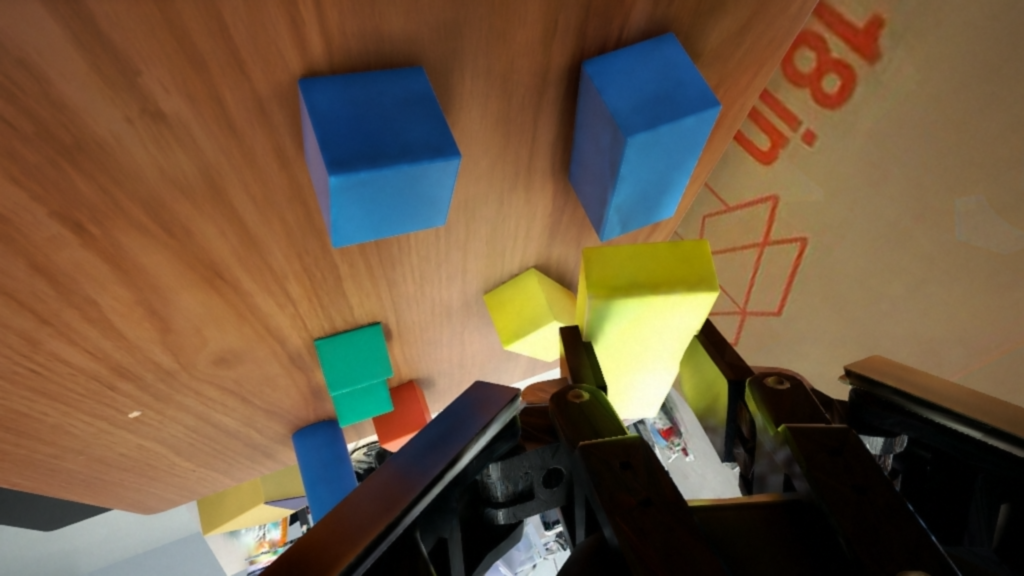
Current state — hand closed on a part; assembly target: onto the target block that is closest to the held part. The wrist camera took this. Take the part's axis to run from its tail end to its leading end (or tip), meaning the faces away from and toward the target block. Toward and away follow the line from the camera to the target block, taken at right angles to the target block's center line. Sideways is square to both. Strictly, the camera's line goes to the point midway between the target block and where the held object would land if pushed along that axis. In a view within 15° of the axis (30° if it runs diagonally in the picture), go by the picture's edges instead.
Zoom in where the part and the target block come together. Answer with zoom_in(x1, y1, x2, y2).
zoom_in(320, 0, 800, 480)
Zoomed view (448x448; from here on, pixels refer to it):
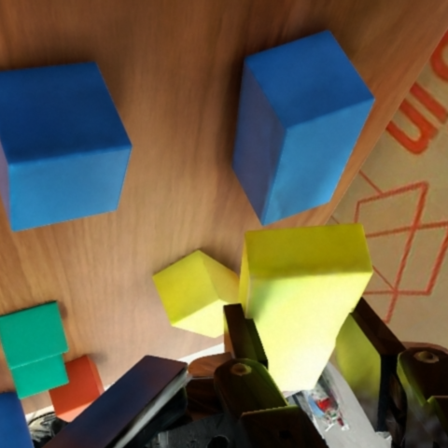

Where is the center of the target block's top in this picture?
[311, 171]

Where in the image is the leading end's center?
[282, 304]

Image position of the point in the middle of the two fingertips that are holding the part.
[291, 330]

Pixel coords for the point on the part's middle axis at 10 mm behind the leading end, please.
[287, 333]

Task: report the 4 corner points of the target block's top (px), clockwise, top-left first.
[286, 129], [378, 97], [330, 202], [260, 228]

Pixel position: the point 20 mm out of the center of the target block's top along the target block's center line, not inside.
[340, 222]

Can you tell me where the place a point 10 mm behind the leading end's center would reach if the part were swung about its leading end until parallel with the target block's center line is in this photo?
[296, 332]

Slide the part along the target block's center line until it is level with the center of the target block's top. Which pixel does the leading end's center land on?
[237, 211]

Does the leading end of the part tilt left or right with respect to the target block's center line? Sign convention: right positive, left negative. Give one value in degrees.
+14.6

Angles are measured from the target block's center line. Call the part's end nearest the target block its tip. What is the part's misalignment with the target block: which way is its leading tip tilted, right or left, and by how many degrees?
Right, 14.6 degrees

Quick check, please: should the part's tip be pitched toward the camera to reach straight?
Yes

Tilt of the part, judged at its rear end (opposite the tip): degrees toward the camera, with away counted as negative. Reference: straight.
12.9°
